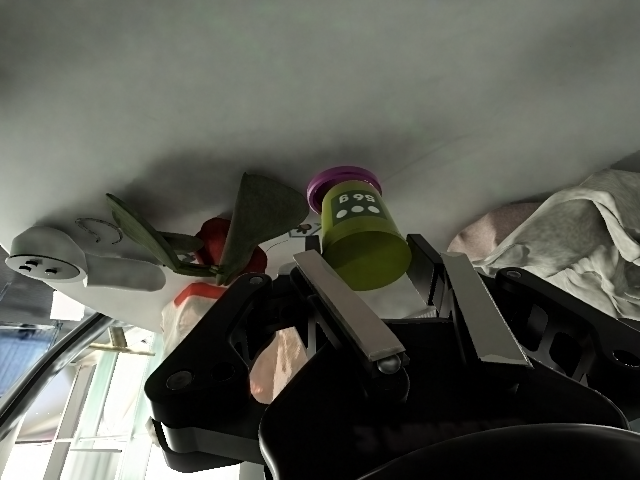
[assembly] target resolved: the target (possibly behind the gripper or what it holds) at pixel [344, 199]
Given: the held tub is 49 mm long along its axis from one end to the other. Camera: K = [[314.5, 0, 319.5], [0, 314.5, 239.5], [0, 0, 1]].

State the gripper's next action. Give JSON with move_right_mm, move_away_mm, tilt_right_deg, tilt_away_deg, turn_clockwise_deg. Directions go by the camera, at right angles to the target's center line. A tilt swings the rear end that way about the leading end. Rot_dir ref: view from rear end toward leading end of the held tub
{"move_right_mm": -4.0, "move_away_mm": 10.0, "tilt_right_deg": -3, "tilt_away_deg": 14, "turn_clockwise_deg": 0}
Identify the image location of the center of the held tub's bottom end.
(351, 204)
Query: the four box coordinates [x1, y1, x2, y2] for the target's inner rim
[313, 177, 376, 217]
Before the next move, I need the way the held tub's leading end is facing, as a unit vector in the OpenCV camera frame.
[-0.04, -0.70, 0.71]
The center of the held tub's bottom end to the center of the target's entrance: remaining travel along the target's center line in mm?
12.4 mm
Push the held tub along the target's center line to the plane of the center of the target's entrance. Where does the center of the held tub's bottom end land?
(349, 188)
